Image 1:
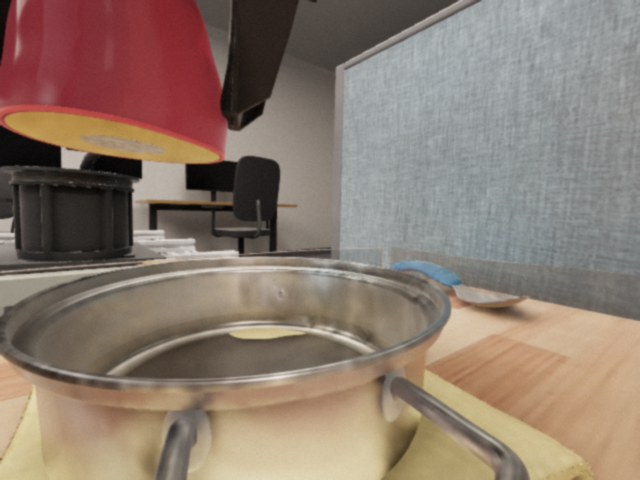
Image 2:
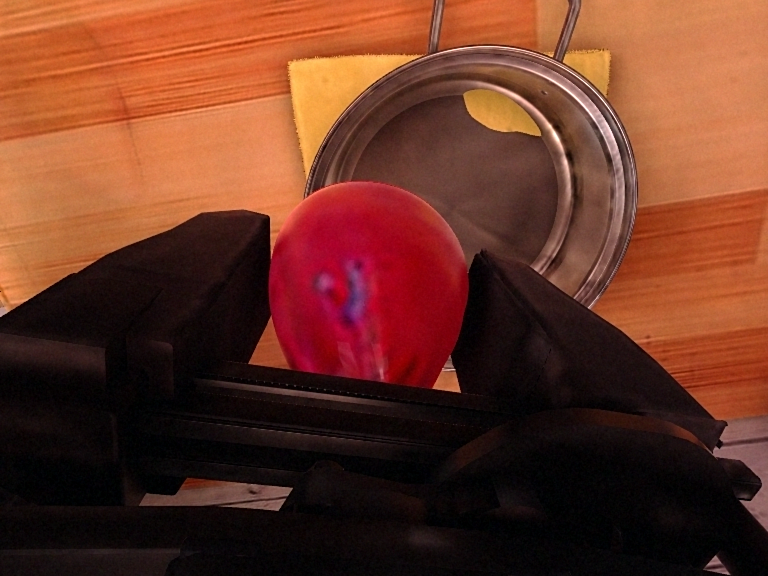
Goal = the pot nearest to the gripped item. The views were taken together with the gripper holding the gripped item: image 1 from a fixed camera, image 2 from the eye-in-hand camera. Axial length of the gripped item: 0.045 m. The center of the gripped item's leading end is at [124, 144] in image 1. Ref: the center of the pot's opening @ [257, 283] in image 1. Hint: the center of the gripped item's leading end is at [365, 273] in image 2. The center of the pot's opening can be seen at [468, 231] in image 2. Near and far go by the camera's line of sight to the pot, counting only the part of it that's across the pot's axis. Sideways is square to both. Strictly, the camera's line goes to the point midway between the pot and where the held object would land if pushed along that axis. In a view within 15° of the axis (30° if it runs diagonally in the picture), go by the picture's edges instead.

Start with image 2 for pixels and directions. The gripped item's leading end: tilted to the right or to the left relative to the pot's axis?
Left
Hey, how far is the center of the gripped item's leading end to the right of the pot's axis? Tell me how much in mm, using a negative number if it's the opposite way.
-29.0
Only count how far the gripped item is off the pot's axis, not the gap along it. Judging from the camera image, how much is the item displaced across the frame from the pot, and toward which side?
29.0 mm toward the left
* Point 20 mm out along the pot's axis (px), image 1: [257, 210]
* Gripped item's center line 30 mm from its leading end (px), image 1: [128, 1]
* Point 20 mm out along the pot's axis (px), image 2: [482, 251]
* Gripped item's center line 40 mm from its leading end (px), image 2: [370, 369]
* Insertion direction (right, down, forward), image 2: [0.00, -0.39, 0.92]
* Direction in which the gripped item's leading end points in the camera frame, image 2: [-0.06, -0.38, 0.92]
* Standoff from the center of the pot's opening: 33.8 mm
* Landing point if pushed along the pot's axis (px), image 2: [369, 233]
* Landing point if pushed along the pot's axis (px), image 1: [129, 296]
